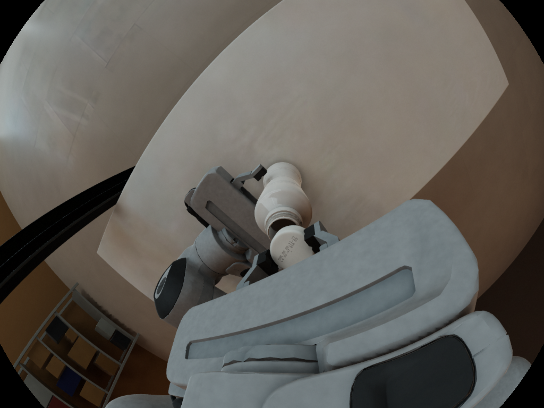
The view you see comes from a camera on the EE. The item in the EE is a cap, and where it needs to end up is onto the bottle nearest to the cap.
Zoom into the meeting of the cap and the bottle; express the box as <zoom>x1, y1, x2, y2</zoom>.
<zoom>240, 180, 340, 280</zoom>
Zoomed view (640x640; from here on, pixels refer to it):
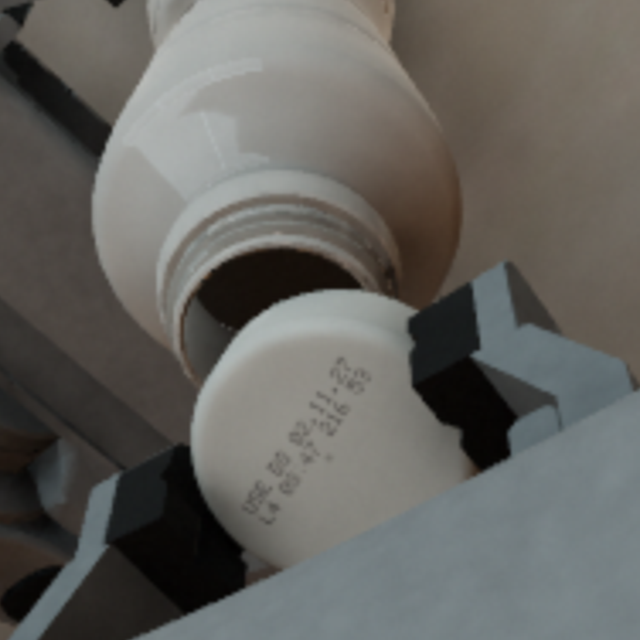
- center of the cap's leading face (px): (347,422)
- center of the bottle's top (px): (280,336)
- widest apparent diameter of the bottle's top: 218 px
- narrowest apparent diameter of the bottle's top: 184 px
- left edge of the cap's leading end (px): (211,419)
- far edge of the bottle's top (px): (287,425)
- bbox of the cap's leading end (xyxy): [212, 288, 487, 546]
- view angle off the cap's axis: 25 degrees
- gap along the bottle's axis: 24.8 mm
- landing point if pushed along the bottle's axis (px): (338,329)
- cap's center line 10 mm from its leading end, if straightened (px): (351,465)
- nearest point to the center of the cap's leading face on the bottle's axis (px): (283,429)
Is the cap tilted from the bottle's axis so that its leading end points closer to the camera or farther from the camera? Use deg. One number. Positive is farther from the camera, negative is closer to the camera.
12
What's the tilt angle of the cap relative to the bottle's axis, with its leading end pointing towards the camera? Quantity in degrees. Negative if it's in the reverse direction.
-12
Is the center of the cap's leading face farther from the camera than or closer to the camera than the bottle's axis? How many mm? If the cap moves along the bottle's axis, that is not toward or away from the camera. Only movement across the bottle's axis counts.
closer, 0.5 mm
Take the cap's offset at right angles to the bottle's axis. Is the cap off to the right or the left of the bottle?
It's off to the right.
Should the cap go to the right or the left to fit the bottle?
It should go to the left.
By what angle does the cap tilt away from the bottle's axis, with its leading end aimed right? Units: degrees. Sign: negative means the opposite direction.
12
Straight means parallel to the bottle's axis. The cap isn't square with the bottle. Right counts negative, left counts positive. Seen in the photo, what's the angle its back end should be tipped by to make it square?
-12°
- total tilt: 17 degrees
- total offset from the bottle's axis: 8.8 mm
